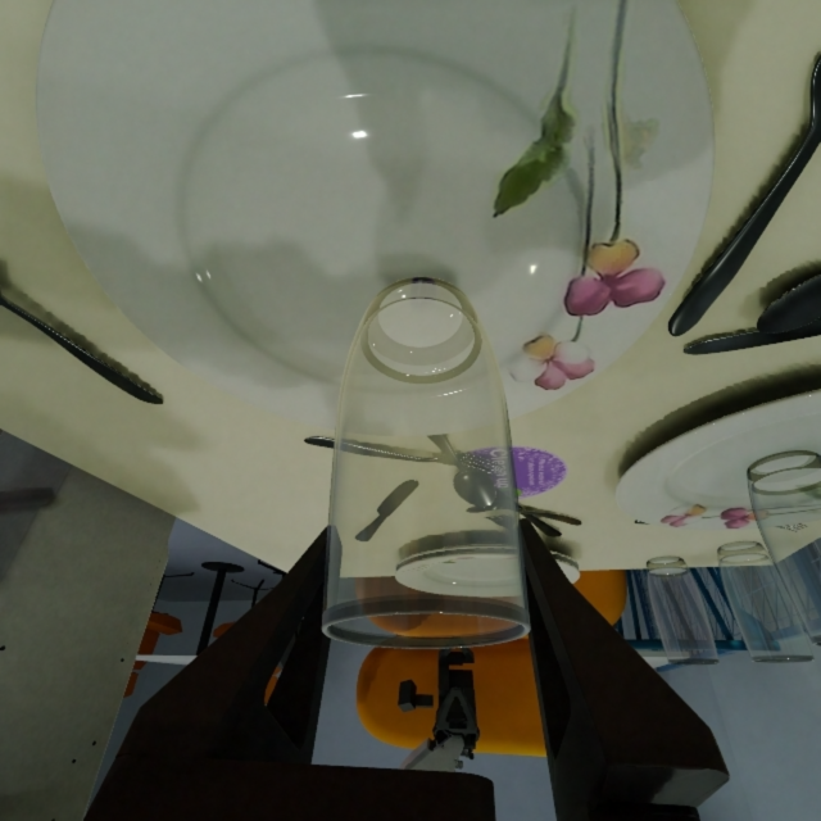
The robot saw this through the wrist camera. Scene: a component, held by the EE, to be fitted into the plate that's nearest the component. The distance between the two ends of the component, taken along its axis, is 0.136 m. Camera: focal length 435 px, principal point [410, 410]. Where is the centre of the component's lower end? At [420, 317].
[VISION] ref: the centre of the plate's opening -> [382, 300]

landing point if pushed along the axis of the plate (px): [420, 304]
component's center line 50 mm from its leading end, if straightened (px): [418, 404]
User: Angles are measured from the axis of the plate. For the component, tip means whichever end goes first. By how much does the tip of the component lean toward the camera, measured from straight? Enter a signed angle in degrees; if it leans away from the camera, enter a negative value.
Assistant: -3°
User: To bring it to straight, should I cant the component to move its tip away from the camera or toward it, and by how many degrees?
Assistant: Tip toward the camera, 3°
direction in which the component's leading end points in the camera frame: [0.00, -0.81, 0.59]
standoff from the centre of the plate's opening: 9.1 mm
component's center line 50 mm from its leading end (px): [421, 401]
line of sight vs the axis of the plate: 43°
